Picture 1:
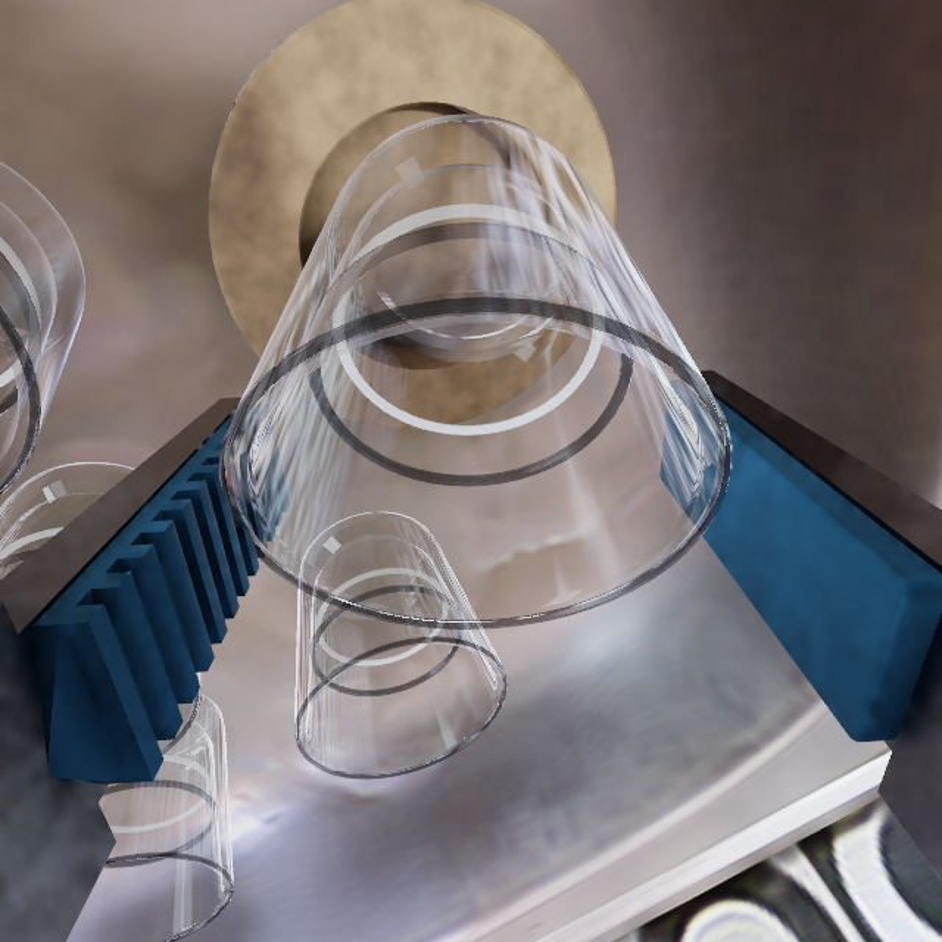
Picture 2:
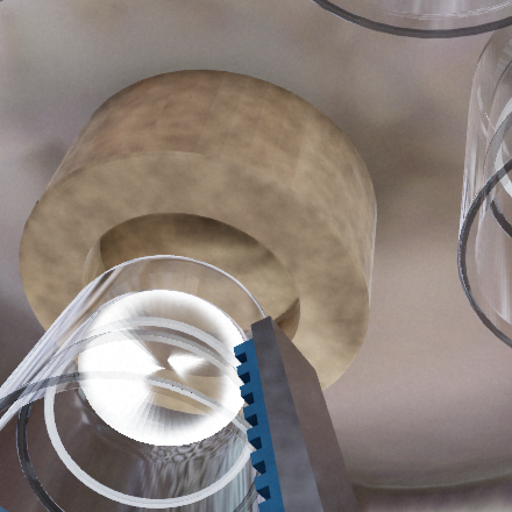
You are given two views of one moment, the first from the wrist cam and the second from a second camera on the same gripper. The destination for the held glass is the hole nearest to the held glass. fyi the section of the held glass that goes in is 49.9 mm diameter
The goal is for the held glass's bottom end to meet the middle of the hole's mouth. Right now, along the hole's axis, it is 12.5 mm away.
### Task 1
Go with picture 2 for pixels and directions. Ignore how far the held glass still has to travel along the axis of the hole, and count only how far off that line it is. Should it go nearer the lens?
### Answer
Yes

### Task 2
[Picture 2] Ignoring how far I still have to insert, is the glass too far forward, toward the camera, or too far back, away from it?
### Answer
It's too far back.

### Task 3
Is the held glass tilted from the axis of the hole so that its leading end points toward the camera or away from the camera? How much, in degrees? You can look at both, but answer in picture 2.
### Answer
Away, 20 deg

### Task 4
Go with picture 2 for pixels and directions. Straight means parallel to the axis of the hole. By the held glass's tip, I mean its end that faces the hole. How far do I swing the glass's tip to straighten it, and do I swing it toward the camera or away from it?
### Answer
20°, toward the camera
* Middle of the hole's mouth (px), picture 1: (431, 251)
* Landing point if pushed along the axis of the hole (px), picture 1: (448, 237)
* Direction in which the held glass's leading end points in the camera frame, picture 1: [-0.03, -0.75, 0.66]

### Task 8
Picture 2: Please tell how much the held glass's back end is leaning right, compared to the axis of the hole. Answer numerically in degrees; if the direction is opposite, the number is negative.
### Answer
1

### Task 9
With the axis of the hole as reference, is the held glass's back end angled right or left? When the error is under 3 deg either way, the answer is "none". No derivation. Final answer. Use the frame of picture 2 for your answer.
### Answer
none
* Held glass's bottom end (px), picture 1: (465, 253)
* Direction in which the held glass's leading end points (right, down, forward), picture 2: [0.03, -0.28, 0.96]
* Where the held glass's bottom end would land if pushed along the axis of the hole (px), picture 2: (182, 311)
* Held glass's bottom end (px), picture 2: (169, 351)
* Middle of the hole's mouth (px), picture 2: (190, 300)
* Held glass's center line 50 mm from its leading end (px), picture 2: (129, 494)
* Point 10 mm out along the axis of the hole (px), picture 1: (444, 265)
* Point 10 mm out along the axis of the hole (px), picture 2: (180, 331)

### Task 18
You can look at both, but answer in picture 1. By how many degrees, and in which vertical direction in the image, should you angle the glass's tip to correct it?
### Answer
14° down
